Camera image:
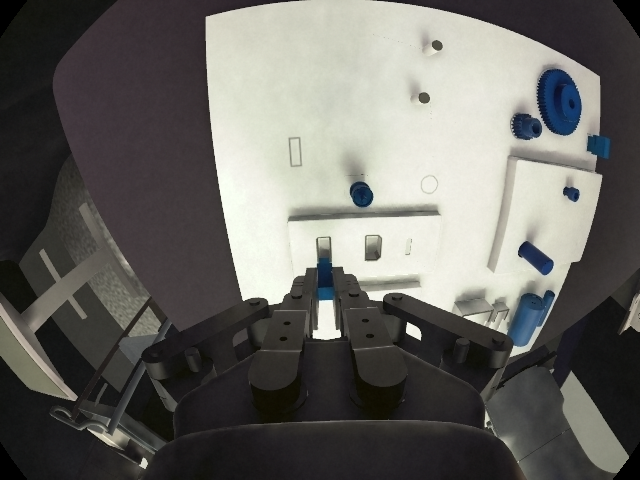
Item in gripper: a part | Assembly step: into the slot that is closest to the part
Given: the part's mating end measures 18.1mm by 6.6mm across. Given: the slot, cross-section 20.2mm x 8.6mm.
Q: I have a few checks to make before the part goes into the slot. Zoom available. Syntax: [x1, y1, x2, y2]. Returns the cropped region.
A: [260, 220, 360, 320]
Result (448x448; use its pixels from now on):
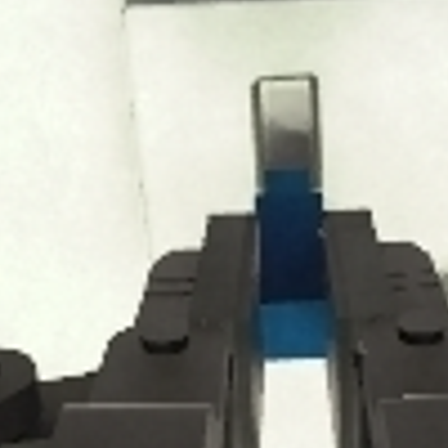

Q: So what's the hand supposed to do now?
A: It's lined up and straight, so slide it straight in.
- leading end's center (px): x=292, y=220
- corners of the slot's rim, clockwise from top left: x=258, y=82, x=311, y=79, x=316, y=187, x=265, y=190
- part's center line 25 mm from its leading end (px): x=297, y=327
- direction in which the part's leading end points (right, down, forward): [-0.01, -0.45, 0.89]
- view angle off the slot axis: 28 degrees
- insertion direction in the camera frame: [-0.01, -0.43, 0.90]
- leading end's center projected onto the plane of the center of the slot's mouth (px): x=287, y=136
